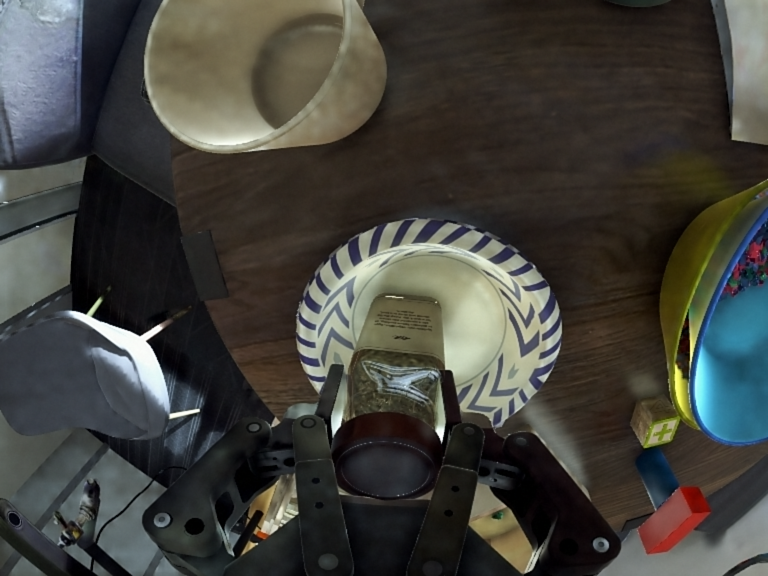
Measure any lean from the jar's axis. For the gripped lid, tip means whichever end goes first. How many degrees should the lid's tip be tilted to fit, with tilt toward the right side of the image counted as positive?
4.1°

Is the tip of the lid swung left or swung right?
It's swung left.

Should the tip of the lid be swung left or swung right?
It should be swung right.

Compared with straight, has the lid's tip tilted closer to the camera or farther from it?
Closer to the camera.

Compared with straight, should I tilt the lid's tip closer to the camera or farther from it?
Farther from the camera.

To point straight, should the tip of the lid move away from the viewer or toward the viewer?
away
